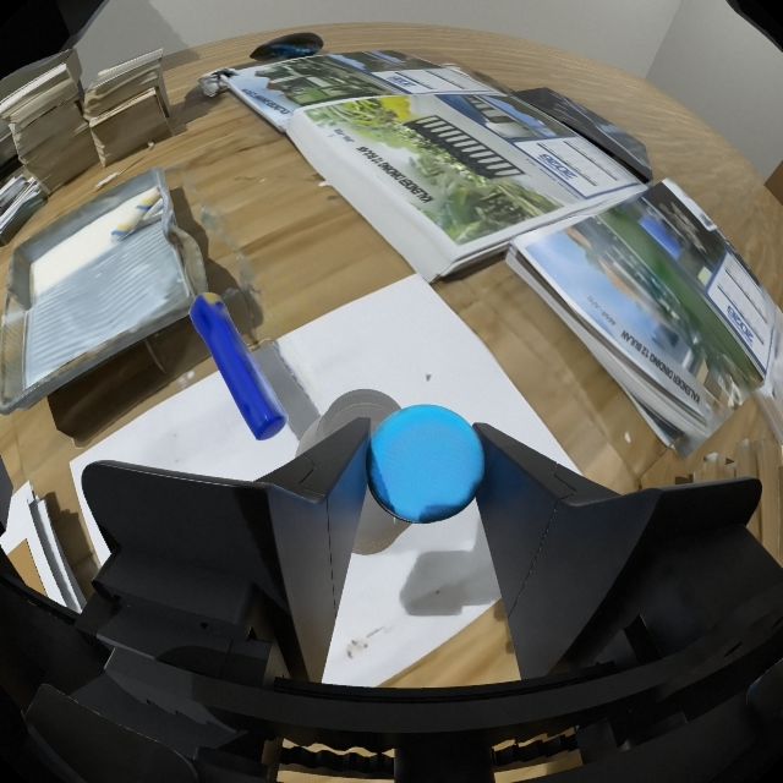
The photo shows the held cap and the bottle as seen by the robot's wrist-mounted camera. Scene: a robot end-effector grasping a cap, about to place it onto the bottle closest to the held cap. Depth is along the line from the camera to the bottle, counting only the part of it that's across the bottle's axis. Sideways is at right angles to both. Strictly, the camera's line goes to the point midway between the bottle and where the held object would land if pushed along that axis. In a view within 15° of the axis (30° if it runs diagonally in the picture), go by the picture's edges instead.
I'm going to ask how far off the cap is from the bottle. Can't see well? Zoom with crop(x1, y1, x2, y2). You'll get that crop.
crop(260, 290, 560, 590)
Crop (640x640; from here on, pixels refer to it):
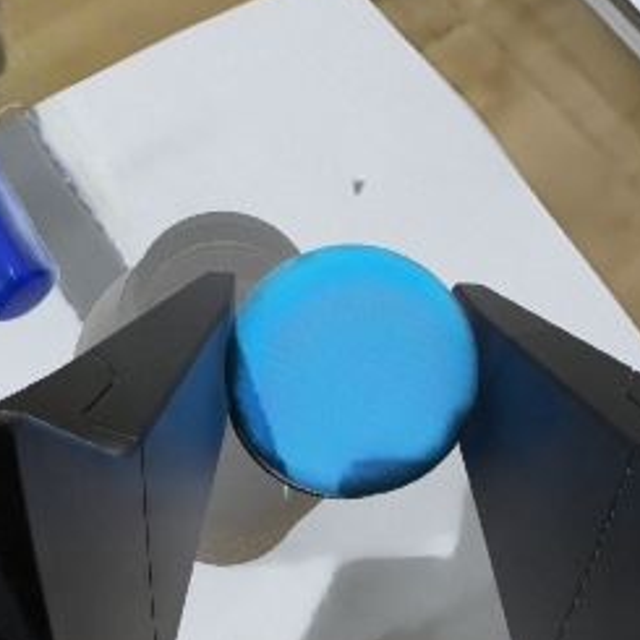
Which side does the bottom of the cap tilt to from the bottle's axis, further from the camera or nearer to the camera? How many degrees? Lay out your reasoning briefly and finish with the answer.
If it were straight, the cap would be seen about 16° from end-on
It's seen about 11° from end-on
Its rear end leans 16 - 11 = 5° nearer to the camera, so its bottom points further from the camera
Answer: 5° further
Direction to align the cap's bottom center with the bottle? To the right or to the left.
Left
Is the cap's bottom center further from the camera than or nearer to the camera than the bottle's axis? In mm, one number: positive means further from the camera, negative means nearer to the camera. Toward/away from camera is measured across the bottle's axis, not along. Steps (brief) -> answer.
Bottom at (340, 383), bottle at (224, 291)
Gap along the axis ≈ 3.1 mm
Pushed straight on, it lands at (336, 388)
Its miss has a component of 48.7 px nearer to the camera
Scale that way ≈ 6.72 px/mm
Offset = 48.7 / 6.72 = 7.2 mm
Answer: -7.2
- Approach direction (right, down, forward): [-0.11, 0.41, 0.90]
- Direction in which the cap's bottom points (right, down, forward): [-0.05, 0.34, 0.94]
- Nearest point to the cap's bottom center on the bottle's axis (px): (225, 284)
